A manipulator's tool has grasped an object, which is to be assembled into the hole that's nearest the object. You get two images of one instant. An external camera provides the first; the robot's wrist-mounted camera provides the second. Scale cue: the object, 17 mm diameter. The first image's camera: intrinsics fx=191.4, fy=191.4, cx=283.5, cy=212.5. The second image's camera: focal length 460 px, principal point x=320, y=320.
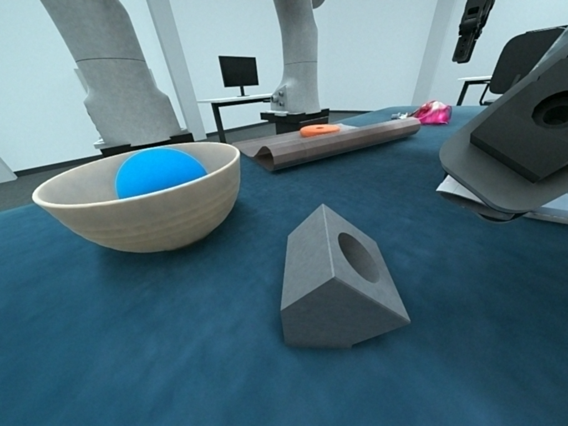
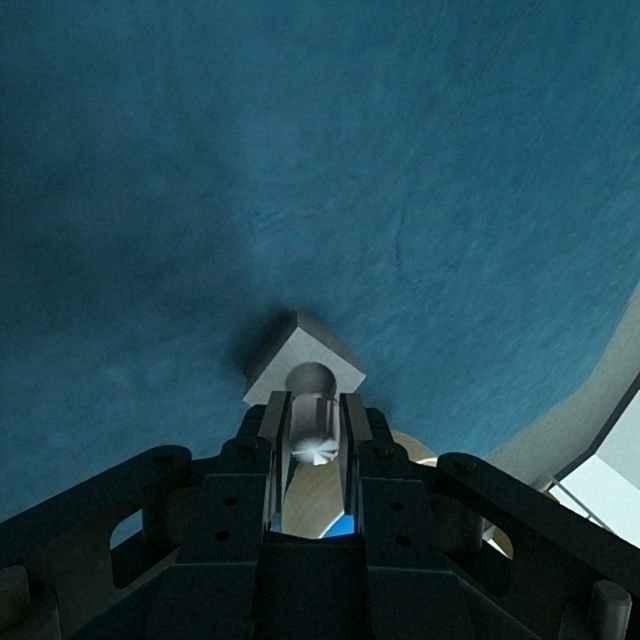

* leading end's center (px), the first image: x=468, y=204
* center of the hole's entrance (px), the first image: x=358, y=255
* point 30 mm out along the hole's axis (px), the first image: x=435, y=205
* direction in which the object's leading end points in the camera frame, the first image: [-0.44, 0.87, 0.23]
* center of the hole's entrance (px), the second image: x=310, y=386
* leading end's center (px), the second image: x=315, y=409
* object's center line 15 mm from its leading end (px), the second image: x=314, y=443
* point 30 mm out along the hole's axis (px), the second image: x=313, y=415
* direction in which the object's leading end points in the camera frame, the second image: [0.02, -0.55, 0.83]
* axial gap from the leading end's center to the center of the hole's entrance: 36.0 mm
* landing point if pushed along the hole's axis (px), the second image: x=311, y=376
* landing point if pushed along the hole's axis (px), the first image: x=365, y=266
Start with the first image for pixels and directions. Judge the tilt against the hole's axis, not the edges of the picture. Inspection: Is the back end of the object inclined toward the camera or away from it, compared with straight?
The back end is inclined 7° away from the camera.
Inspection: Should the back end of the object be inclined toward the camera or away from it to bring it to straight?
The back end should be inclined 7° toward the camera.
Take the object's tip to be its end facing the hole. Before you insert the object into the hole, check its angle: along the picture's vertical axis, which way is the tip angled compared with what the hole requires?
Down
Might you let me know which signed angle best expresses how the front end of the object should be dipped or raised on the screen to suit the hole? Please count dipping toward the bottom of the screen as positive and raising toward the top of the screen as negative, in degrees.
-22°
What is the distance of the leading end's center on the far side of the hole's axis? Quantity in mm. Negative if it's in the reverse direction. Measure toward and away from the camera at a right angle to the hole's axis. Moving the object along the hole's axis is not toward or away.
-1.0
